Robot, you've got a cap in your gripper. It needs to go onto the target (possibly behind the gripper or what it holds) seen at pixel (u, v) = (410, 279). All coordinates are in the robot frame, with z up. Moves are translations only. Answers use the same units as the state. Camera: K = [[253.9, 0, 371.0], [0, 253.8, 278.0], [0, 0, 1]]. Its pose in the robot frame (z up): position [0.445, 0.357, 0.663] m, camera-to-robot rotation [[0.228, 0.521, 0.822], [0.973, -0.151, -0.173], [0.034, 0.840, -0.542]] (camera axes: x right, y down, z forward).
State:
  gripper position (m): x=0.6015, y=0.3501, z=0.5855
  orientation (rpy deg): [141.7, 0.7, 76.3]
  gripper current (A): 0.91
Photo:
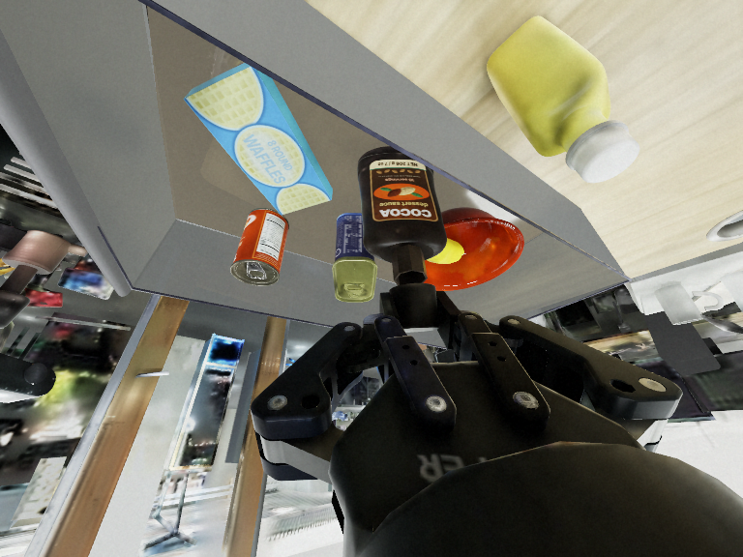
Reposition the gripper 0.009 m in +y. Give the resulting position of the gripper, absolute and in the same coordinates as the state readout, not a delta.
x=0.6015, y=0.3591, z=0.5855
